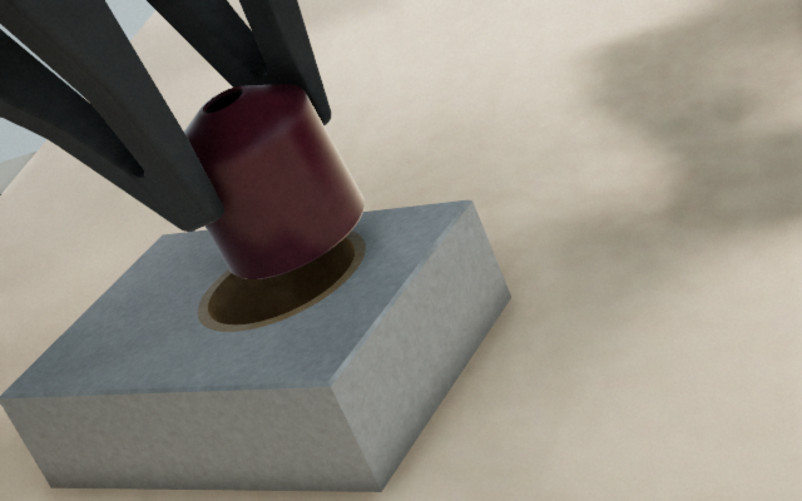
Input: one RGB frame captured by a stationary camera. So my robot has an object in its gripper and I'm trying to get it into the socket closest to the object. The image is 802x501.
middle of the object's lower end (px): (296,233)
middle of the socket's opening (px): (281,278)
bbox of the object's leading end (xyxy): [228, 188, 365, 280]
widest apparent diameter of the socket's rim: 160 px
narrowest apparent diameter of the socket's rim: 64 px
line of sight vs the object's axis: 66 deg
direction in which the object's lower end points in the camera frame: [0.41, 0.79, 0.45]
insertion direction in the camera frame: [0.36, 0.83, 0.42]
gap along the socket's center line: 6.1 mm
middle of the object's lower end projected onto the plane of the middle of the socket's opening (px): (308,258)
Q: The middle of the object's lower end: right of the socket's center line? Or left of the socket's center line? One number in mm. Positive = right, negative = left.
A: 6.6
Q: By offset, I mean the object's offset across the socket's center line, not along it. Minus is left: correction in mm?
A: -6.6 mm
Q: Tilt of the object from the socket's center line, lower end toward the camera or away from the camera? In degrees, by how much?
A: away, 2 deg
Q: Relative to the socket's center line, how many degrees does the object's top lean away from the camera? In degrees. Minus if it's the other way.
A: -2
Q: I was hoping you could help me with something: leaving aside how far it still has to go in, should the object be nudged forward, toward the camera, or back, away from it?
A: forward
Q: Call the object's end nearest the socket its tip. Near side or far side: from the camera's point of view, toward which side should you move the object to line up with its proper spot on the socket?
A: Near side
